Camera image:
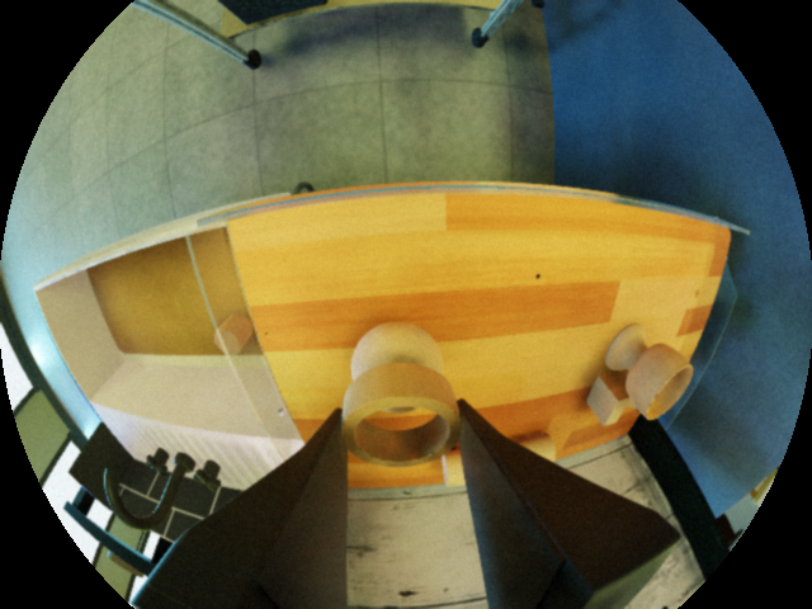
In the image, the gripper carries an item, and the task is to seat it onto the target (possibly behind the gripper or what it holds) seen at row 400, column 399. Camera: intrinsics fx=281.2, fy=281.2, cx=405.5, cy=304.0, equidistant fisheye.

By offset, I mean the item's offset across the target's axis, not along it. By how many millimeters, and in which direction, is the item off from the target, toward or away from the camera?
2.1 mm toward the camera
